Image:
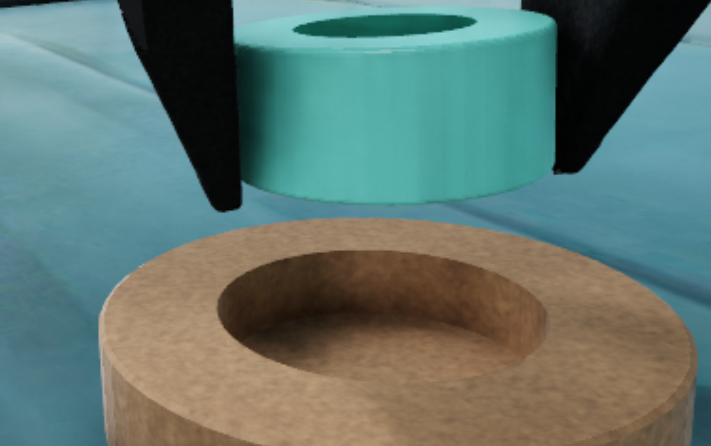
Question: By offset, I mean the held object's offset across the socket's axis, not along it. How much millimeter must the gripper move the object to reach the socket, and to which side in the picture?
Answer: 1.2 mm to the left

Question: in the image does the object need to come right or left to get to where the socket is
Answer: left

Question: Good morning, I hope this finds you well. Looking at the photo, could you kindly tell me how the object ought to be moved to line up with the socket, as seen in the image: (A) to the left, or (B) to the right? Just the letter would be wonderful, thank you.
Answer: A

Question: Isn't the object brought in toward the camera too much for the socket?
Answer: Yes
